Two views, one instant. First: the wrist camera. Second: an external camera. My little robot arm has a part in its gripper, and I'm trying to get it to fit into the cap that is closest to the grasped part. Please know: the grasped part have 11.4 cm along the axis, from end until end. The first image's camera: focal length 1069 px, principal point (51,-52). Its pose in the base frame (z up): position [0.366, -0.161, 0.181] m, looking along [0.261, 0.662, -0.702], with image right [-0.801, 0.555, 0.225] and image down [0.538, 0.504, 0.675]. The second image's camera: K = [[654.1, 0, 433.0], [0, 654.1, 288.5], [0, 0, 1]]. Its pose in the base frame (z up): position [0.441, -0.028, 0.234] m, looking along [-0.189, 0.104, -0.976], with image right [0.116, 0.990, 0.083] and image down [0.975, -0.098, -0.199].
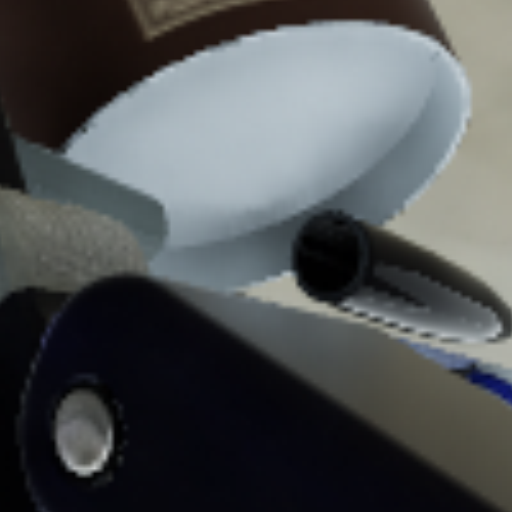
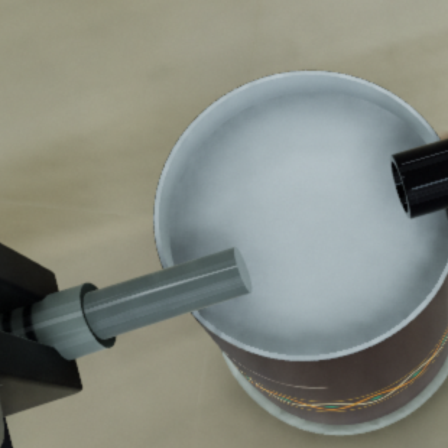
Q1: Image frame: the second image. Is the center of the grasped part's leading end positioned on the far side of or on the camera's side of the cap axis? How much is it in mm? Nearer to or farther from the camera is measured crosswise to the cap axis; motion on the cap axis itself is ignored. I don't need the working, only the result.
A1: camera's side, 2.7 mm
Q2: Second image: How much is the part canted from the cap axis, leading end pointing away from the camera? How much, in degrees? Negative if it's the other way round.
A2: -3
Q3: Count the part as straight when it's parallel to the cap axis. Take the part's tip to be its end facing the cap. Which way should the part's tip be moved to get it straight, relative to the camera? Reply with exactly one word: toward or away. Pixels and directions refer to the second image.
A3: away
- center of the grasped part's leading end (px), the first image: (140,230)
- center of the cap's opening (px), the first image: (328,255)
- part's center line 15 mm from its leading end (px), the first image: (52,195)
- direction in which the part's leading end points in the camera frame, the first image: [0.72, 0.42, 0.55]
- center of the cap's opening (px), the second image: (399,187)
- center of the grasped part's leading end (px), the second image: (243,269)
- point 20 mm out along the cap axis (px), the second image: (299,217)
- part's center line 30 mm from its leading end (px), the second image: (81,320)
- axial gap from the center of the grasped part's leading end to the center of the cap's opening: 32.5 mm
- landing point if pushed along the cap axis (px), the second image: (411,218)
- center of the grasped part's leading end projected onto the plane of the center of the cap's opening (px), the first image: (293,284)
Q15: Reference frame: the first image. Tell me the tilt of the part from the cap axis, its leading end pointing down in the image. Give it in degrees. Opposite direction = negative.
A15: 2
